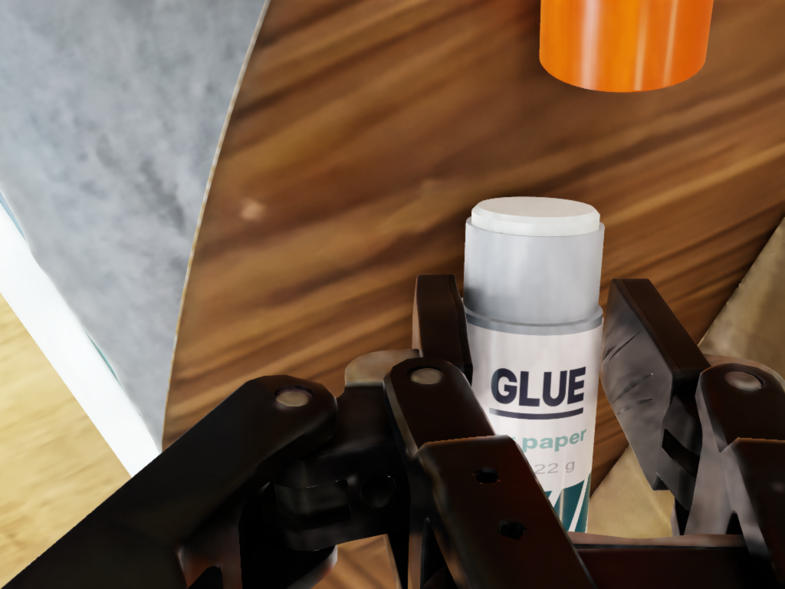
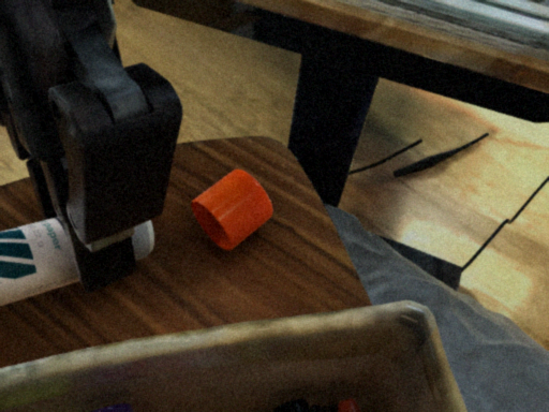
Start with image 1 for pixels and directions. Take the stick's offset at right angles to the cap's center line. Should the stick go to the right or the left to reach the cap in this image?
The right
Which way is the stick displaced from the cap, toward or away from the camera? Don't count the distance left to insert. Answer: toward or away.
toward
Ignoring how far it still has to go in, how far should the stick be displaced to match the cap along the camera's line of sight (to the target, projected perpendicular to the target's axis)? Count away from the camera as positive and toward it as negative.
+11.5 mm
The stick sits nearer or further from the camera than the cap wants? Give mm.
Nearer, 11.5 mm.
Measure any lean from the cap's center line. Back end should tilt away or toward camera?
away
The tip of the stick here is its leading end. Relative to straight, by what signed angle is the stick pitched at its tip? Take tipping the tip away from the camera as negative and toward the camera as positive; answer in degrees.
-22.8°
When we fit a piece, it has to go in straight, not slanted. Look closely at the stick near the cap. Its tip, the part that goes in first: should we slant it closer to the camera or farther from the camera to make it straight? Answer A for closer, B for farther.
A
